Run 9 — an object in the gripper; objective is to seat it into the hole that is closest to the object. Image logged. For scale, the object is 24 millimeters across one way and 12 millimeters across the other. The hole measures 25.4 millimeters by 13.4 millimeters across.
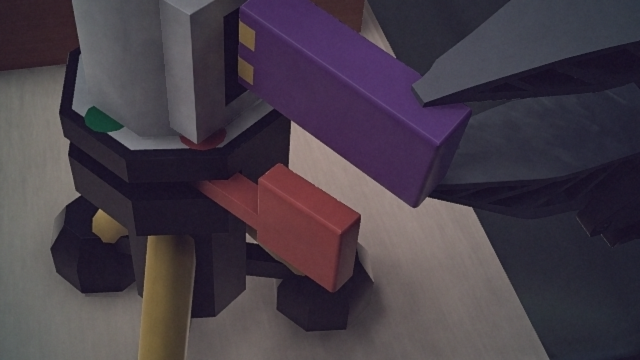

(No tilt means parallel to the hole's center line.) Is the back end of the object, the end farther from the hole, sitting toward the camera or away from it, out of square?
Away from it

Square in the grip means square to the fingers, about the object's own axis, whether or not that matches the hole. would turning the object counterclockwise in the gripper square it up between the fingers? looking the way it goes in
no

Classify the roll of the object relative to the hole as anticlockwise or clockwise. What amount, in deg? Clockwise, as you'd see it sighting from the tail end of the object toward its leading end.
Anticlockwise, 8°

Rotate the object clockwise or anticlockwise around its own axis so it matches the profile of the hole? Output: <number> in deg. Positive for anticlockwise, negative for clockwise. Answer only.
-8

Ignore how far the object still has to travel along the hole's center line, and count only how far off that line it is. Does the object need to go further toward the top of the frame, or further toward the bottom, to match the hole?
Further toward the bottom

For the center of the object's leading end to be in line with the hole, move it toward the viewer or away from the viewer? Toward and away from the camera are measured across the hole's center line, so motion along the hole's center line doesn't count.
Away

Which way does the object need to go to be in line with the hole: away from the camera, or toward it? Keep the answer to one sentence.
It needs to go away from the camera.
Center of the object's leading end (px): (254, 30)
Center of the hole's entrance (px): (244, 50)
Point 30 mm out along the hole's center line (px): (351, 112)
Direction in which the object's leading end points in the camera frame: [-0.78, -0.57, 0.27]
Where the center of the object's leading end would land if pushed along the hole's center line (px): (236, 20)
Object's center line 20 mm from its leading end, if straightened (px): (328, 72)
